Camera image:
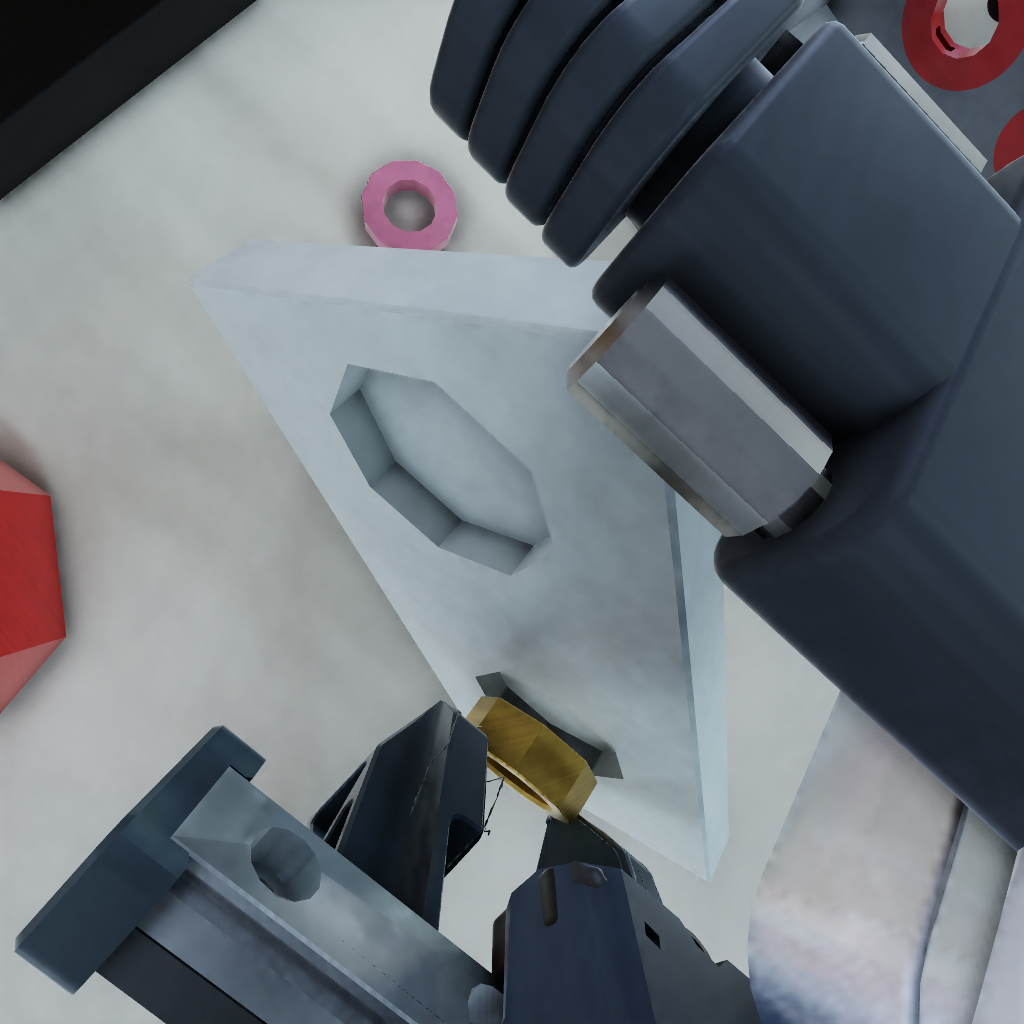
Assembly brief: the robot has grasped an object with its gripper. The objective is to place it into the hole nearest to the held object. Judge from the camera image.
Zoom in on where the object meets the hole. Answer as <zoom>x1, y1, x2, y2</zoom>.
<zoom>440, 610, 700, 870</zoom>
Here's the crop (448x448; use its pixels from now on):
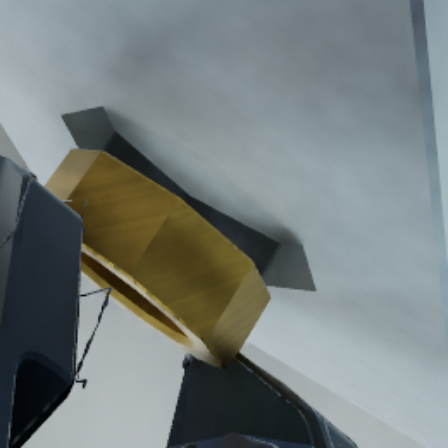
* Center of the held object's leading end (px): (169, 219)
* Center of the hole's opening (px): (184, 200)
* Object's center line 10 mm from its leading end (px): (121, 292)
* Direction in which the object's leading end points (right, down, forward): [0.58, -0.71, 0.41]
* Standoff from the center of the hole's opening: 1.6 mm
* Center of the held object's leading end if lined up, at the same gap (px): (177, 212)
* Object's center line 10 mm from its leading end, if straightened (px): (124, 292)
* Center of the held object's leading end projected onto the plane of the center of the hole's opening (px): (176, 208)
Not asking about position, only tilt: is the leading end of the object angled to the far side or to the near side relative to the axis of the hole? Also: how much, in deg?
4.6° to the near side
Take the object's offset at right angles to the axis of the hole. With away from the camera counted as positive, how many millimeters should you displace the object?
-4.5 mm
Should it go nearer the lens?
Yes
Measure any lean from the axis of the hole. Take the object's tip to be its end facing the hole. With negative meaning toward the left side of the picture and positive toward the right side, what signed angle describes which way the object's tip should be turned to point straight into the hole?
-1.7°
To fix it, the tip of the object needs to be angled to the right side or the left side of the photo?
It needs to be angled to the left side.
